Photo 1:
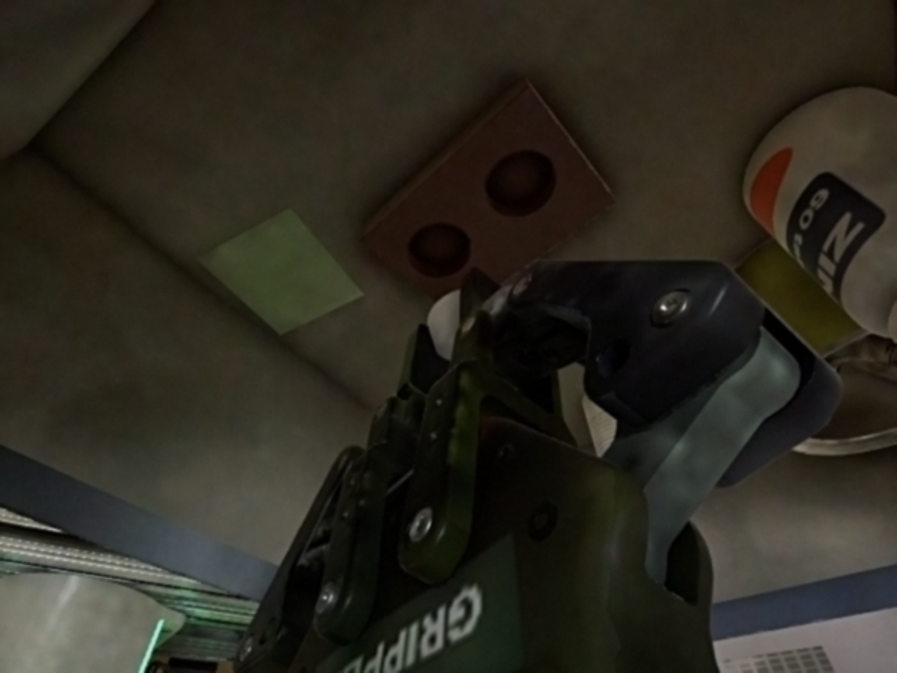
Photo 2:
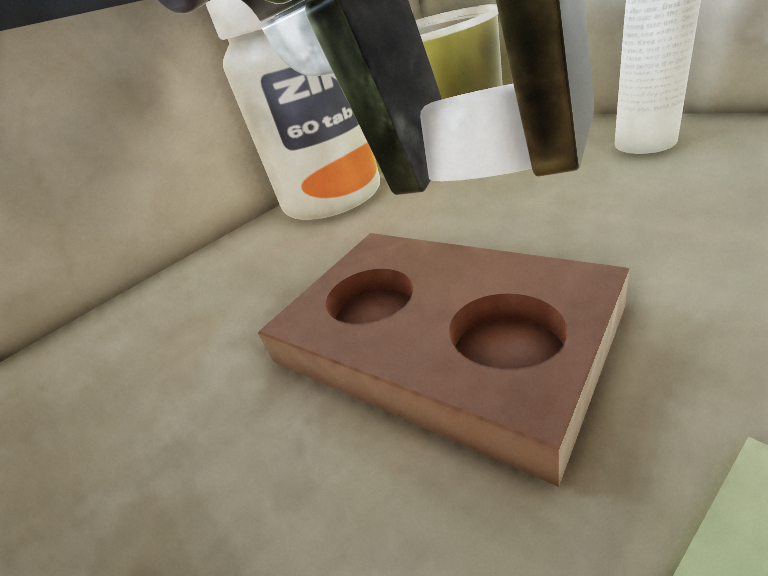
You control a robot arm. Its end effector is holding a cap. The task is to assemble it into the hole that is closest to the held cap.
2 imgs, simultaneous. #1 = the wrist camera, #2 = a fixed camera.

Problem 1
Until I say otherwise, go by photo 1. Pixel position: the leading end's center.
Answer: (460, 313)
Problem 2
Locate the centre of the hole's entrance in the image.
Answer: (438, 251)
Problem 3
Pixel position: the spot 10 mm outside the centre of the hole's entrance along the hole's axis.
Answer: (438, 265)
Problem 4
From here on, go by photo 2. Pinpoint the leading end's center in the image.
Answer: (490, 168)
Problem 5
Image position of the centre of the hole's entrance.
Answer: (505, 327)
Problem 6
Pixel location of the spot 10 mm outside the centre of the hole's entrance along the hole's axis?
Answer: (502, 293)
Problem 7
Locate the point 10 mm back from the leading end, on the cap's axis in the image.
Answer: (484, 115)
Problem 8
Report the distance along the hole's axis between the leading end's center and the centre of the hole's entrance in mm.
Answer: 35.5 mm
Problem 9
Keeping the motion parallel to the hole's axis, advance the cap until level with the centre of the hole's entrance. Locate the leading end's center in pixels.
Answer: (503, 305)
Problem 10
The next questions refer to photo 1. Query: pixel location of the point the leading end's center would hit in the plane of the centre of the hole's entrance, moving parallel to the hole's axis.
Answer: (457, 257)
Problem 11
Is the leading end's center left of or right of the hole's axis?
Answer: right
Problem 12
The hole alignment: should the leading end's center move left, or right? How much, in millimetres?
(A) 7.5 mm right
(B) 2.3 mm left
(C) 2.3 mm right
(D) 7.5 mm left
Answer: D
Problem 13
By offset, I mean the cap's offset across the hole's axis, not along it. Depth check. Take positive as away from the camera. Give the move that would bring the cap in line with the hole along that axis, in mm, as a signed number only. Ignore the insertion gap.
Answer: -3.1
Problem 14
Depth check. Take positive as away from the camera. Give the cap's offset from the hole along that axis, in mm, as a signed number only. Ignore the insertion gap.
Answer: +3.1
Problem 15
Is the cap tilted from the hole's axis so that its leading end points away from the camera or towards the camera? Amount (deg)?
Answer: towards, 6°
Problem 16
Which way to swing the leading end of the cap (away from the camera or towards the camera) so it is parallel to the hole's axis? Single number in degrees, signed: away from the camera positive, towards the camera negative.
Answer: 6
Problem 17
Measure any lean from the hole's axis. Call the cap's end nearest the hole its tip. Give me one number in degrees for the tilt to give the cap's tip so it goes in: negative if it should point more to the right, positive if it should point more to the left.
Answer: -14°
